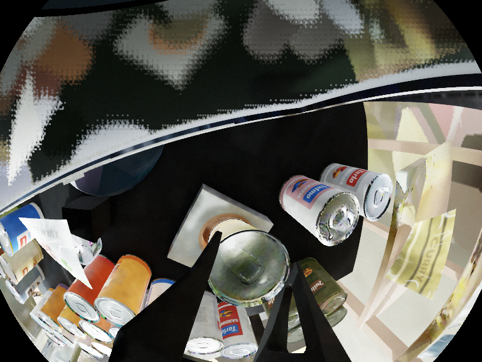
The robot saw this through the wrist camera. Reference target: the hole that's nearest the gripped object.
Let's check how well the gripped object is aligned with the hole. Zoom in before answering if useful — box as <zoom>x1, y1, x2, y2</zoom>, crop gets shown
<zoom>150, 190, 320, 360</zoom>
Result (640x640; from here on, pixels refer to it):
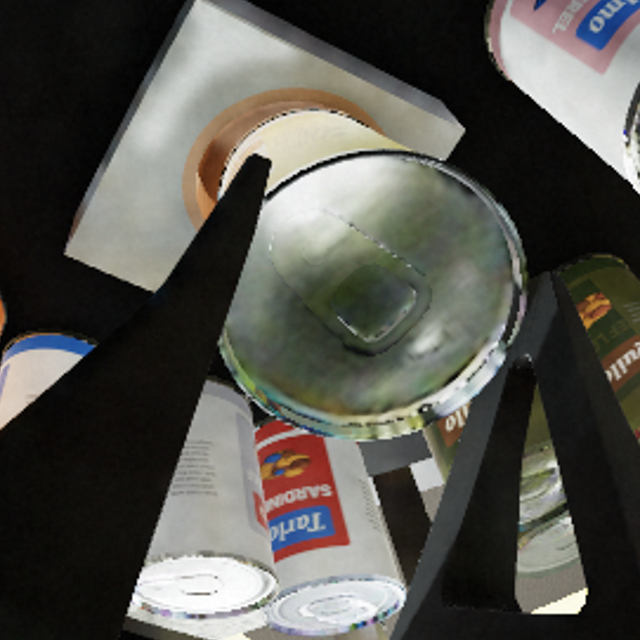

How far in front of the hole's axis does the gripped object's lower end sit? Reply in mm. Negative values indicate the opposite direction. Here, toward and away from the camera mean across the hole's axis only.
0.4

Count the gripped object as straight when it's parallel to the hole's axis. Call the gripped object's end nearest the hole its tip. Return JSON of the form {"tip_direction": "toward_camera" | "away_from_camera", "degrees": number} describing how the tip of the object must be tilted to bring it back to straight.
{"tip_direction": "toward_camera", "degrees": 19}

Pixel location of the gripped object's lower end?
[311, 199]

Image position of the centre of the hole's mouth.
[290, 187]

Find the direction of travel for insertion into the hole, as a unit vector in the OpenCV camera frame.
[-0.19, -0.20, 0.96]

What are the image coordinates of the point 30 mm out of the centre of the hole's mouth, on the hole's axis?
[305, 243]

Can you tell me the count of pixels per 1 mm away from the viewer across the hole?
2.8

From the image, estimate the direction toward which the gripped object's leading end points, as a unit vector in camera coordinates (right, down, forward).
[-0.17, 0.13, 0.98]

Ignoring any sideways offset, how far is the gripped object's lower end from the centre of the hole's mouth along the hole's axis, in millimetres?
10.2 mm

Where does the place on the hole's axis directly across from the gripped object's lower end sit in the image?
[295, 204]

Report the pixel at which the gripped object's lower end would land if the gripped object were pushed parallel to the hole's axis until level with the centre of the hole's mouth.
[306, 182]
